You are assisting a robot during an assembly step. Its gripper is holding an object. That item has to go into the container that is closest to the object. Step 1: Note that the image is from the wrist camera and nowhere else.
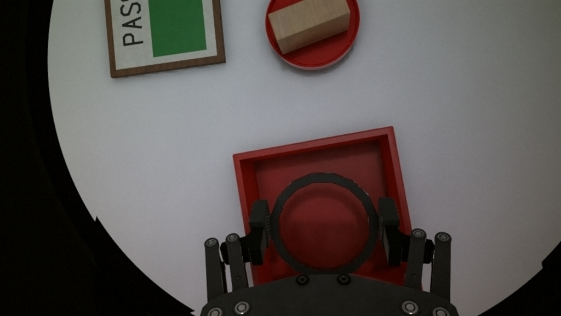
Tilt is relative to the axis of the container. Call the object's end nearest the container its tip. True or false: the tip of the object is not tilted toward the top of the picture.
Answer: False

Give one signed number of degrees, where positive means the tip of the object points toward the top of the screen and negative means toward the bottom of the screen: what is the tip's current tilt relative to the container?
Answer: 6

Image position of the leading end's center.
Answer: (323, 224)

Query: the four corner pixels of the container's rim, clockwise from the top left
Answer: (238, 159), (388, 133), (416, 288), (262, 307)

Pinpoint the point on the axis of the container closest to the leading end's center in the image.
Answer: (324, 223)

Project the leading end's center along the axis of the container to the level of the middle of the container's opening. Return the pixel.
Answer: (323, 222)
